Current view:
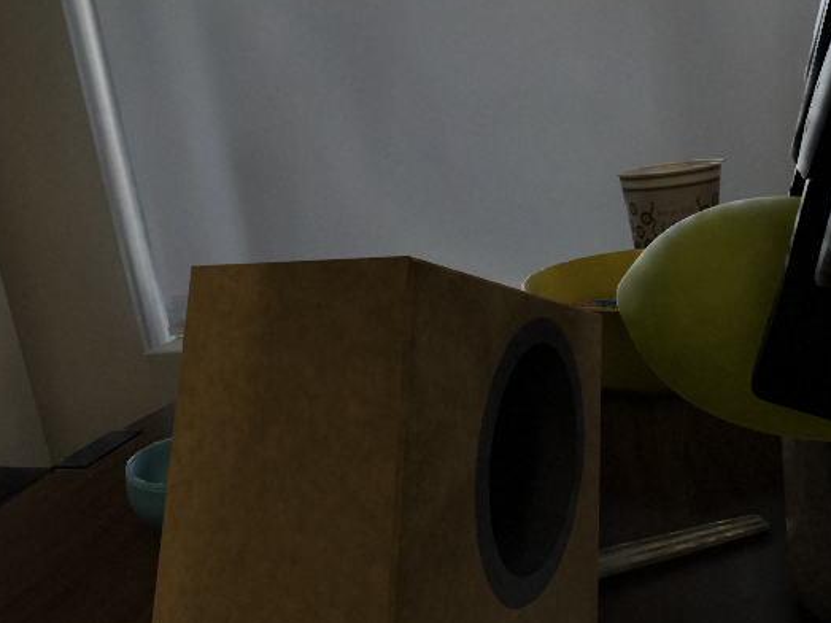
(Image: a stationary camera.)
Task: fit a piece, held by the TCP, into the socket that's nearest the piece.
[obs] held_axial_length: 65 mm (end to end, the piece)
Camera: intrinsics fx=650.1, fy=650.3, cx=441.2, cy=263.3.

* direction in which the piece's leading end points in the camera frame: [-0.90, -0.13, 0.41]

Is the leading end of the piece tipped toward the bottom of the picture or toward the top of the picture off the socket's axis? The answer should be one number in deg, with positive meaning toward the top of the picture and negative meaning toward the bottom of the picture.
8
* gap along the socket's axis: 16 mm
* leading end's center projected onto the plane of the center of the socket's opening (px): [545, 293]
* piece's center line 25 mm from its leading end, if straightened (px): [747, 290]

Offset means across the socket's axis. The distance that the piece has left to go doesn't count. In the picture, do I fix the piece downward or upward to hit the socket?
Fix it downward in the picture.

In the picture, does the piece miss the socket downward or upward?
It misses upward in the picture.
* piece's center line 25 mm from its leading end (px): [747, 311]
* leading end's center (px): [616, 292]

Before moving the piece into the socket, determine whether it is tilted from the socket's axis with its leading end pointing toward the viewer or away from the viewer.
toward

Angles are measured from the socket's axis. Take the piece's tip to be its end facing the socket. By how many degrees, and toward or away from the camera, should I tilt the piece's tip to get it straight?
7 degrees, away from the camera.
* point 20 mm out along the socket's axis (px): [634, 467]
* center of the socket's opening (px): [539, 456]
